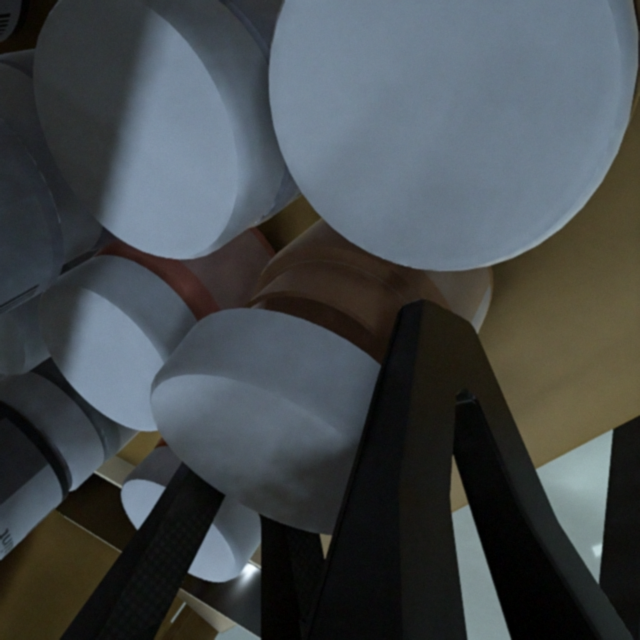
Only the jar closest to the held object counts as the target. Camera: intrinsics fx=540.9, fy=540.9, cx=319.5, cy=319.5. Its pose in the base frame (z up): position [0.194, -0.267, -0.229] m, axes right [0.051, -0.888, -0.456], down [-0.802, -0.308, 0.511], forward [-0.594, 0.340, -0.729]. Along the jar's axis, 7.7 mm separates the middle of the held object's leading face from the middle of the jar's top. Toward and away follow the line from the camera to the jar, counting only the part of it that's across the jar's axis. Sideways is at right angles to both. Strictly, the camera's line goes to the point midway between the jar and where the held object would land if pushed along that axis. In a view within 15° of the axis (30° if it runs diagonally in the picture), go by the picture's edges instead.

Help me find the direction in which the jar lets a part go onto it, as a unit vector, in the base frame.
[0.00, 0.00, -1.00]
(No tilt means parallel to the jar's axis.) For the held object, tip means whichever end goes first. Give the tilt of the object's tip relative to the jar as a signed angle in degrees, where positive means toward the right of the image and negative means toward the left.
-9°
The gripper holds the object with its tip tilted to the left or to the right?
The tip is tilted to the left.
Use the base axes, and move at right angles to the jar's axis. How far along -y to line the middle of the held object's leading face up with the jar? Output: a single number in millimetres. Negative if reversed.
-0.5
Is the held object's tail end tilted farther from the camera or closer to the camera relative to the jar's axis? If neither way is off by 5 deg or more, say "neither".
farther
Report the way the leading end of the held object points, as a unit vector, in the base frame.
[0.18, 0.09, -0.98]
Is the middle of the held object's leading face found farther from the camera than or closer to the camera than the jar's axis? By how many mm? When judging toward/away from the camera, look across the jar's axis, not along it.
closer, 2.1 mm
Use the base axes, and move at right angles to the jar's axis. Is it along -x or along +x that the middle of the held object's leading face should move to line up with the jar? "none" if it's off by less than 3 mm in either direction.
none
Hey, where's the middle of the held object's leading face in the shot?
(298, 400)
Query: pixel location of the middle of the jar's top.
(315, 382)
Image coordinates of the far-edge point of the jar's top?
(277, 431)
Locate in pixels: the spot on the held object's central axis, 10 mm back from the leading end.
(275, 444)
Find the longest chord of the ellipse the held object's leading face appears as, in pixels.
256 px
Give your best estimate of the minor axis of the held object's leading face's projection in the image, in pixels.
136 px
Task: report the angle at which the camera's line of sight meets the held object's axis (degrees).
59 deg
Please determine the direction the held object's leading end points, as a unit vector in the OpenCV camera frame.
[0.38, -0.67, 0.64]
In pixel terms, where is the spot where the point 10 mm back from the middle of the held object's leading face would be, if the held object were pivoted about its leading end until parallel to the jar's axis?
(270, 436)
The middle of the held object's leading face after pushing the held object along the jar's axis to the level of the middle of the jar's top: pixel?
(318, 375)
